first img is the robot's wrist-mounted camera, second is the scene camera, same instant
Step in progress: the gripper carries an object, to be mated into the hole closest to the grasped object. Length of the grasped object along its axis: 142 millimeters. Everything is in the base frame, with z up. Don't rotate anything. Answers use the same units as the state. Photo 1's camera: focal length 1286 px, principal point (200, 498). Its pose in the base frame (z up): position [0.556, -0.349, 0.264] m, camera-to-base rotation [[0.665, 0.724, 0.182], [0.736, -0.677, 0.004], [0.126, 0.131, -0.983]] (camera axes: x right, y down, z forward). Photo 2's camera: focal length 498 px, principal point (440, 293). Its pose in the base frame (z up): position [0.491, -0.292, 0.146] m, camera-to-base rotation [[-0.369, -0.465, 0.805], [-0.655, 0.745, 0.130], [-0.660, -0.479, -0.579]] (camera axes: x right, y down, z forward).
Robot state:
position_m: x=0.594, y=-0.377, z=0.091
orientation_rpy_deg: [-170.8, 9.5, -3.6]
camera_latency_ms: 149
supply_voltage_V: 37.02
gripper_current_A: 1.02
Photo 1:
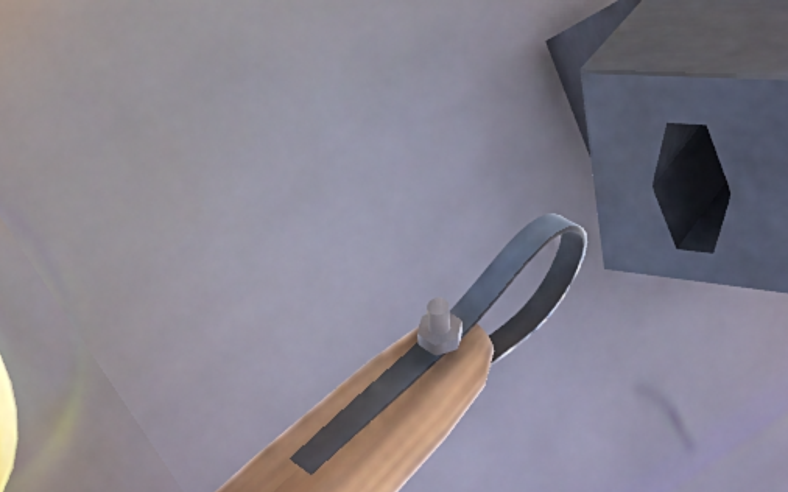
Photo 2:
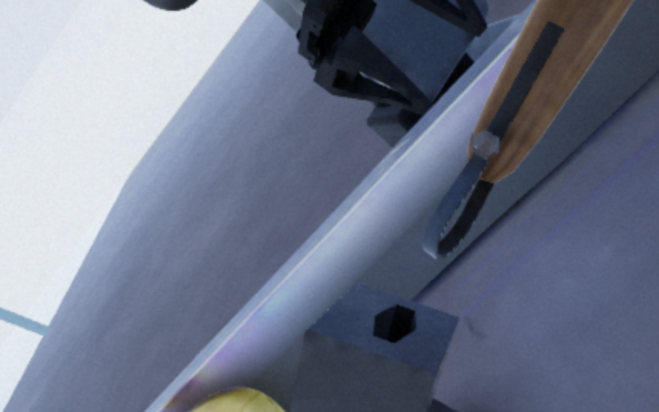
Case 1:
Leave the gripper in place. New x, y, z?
x=0.594, y=-0.377, z=0.091
